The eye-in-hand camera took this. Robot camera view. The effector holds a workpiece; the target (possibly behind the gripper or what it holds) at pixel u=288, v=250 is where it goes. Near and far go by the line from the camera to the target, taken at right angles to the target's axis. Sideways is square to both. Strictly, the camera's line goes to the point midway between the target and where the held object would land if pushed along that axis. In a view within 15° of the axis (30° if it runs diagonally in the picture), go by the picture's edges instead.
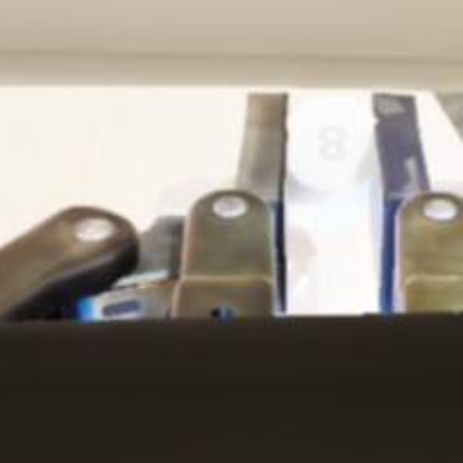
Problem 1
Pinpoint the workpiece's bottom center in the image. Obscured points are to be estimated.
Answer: (327, 184)

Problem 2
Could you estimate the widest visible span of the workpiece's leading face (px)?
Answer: 95

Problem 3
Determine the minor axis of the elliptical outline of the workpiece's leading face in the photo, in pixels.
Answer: 91

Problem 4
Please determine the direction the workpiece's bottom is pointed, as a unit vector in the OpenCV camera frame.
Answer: [-0.02, 0.25, 0.97]

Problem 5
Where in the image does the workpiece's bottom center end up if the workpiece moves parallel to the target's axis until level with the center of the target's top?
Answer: (281, 266)

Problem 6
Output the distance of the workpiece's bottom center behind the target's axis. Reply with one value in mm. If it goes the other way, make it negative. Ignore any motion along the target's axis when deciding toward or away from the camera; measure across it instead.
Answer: -4

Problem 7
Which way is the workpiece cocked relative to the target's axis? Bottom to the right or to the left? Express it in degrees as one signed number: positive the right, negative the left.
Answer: 5.9

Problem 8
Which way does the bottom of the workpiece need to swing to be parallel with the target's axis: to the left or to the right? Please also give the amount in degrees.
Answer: 5.9° left

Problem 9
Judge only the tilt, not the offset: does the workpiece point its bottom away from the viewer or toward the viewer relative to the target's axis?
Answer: away

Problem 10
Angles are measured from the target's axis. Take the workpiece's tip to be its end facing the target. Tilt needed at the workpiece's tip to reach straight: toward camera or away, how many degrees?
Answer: Toward, 7.2°
